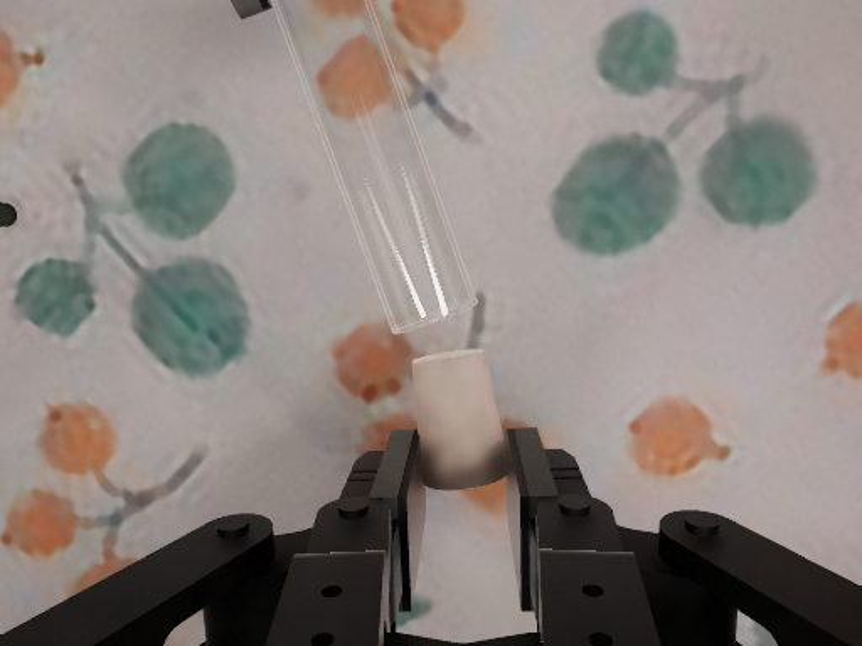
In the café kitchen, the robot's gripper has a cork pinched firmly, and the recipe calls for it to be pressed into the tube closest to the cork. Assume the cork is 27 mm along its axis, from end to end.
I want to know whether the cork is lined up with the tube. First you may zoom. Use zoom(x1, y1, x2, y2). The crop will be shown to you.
zoom(310, 240, 620, 550)
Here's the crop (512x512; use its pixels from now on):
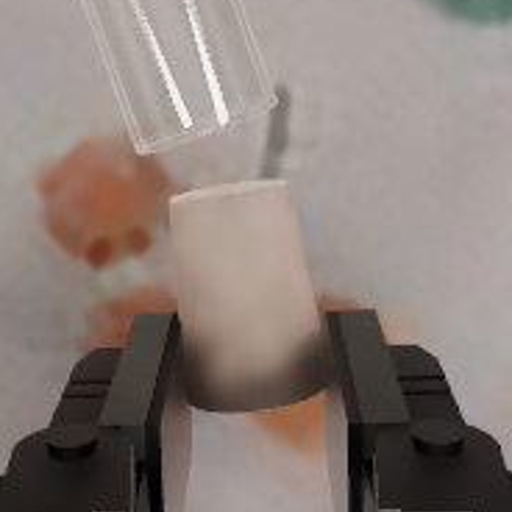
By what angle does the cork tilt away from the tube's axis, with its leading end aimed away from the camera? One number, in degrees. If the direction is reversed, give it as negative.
1
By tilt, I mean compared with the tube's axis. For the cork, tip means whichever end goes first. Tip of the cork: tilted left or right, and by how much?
Right by 11°
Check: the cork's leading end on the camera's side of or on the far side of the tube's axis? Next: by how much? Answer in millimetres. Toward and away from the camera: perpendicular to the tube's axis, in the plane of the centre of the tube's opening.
Can't tell exactly from this view: probably between 10 mm to the camera's side and 12 mm to the far side. I'd look again from closer, or from another side.
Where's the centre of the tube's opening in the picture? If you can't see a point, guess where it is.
(207, 129)
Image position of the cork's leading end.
(228, 189)
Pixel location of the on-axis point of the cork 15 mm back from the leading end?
(245, 301)
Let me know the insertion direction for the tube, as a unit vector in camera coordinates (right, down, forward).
[-0.34, -0.94, -0.07]
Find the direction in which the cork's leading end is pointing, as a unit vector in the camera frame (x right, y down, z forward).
[-0.15, -0.99, -0.06]
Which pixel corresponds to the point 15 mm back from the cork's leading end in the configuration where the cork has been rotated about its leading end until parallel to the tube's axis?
(266, 296)
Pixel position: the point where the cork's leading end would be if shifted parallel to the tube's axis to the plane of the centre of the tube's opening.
(206, 129)
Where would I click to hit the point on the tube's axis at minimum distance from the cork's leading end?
(229, 188)
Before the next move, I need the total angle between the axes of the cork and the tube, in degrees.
11
